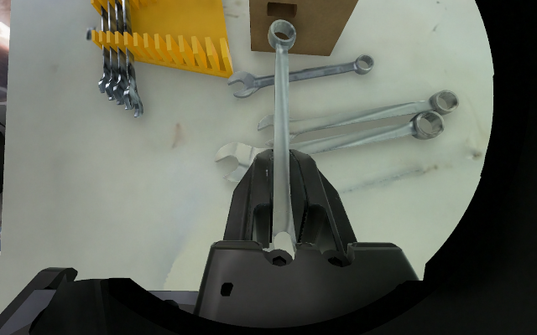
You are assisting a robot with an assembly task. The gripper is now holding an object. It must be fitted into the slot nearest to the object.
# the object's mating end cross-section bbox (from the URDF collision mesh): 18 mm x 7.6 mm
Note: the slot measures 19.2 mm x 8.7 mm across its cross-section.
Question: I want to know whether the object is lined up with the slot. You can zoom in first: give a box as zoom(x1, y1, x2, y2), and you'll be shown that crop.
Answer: zoom(220, 0, 350, 130)
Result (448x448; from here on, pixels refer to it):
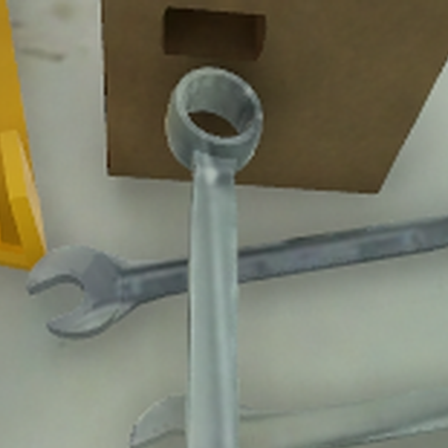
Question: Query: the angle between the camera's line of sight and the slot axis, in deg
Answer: 41 degrees
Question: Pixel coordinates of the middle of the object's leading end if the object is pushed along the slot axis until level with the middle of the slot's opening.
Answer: (214, 67)
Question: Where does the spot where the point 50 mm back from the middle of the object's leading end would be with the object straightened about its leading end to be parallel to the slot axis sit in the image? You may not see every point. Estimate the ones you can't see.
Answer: (210, 325)
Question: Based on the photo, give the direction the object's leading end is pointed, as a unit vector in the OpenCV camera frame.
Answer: [0.02, -0.98, 0.20]
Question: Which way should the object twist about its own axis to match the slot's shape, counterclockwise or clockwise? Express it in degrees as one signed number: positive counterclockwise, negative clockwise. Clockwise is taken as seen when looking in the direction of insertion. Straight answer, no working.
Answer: +8
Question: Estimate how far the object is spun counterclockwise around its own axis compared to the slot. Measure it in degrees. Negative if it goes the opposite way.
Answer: -8
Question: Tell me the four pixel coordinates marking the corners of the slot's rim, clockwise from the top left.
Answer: (162, 6), (269, 15), (259, 62), (159, 54)
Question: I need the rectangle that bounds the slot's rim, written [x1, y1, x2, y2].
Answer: [159, 6, 269, 62]
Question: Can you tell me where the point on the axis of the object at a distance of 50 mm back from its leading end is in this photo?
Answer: (212, 318)
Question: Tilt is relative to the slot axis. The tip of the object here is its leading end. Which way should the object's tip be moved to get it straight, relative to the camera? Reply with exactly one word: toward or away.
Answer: toward
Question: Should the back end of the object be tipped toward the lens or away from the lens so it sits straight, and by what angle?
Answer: Away from the lens, 2°
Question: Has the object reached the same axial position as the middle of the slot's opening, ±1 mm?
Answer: No
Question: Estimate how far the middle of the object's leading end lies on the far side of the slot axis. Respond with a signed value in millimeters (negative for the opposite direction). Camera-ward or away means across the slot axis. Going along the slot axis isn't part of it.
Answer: +6.2
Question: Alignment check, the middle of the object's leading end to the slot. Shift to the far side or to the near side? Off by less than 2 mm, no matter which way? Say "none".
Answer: Near side
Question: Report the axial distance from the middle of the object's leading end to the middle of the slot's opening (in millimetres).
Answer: 3.9 mm
